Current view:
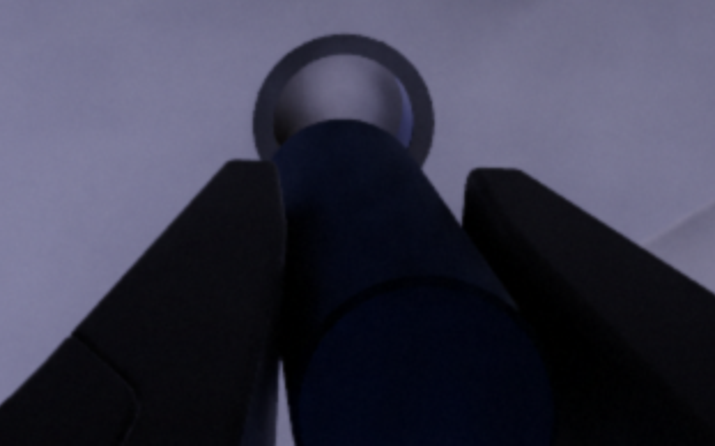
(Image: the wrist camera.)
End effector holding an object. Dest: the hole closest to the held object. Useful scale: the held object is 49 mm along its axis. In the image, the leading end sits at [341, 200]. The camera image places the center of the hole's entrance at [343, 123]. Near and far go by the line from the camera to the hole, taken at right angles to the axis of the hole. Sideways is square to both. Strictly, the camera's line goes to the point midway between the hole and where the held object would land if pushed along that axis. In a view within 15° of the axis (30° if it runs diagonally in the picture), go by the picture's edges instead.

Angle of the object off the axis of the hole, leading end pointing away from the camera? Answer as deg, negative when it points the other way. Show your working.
If it were straight, the object would be seen about 19° from end-on
It's seen about 15° from end-on
Its tail end leans 19 - 15 = 4° towards the camera, so its leading end points away from the camera
Answer: 4
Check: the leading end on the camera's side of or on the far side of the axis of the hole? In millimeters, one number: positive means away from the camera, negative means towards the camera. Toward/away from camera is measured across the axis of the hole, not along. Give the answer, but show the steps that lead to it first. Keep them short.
Leading end at [341, 200], hole at [343, 123]
Gap along the axis ≈ 32.4 mm
Pushed straight in, it lands at [307, 118]
Its miss has a component of 19.8 px towards the camera
Scale that way ≈ 8.08 px/mm
Offset = 19.8 / 8.08 = 2.5 mm
Answer: -2.5
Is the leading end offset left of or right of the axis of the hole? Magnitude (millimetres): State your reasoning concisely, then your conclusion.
Leading end at [341, 200], hole at [343, 123]
Gap along the axis ≈ 32.4 mm
Pushed straight in, it lands at [307, 118]
Its miss has a component of 30.1 px left
Scale that way ≈ 8.22 px/mm
Offset = 30.1 / 8.22 = 3.7 mm
Answer: Left, 3.7 mm
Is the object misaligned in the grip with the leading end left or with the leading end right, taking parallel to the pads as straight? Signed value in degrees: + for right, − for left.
0
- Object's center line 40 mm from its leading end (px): [403, 355]
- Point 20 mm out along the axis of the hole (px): [367, 170]
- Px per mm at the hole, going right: 8.2
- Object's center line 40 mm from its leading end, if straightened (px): [418, 385]
